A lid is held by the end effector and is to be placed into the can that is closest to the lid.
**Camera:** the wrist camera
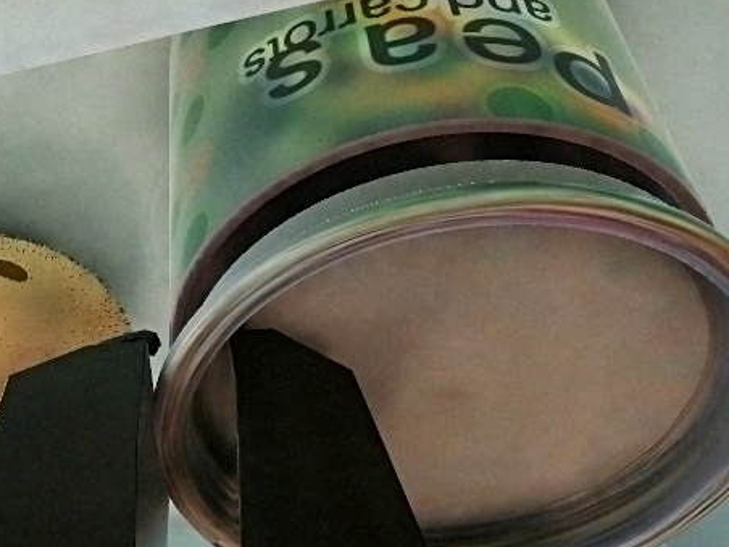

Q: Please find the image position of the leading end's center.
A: (452, 371)
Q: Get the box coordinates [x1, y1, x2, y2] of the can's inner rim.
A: [186, 135, 711, 490]
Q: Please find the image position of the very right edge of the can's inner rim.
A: (711, 285)
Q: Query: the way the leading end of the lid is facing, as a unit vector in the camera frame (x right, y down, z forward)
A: [-0.02, -0.69, 0.72]
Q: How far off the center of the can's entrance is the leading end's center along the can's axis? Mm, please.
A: 7.9 mm
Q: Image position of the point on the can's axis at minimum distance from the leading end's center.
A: (454, 392)
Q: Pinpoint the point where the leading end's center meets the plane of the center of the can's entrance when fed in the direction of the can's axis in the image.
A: (441, 318)
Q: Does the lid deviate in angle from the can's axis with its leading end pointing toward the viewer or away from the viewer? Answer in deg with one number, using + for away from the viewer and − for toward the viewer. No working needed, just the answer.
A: 1
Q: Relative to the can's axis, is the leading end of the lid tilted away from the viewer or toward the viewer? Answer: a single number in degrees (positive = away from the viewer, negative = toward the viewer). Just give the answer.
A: 1
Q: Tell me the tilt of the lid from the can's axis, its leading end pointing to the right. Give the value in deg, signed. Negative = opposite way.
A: 0
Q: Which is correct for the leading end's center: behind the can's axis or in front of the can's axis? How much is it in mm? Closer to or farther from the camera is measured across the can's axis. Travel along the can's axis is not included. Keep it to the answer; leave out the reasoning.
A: In front, 3.6 mm
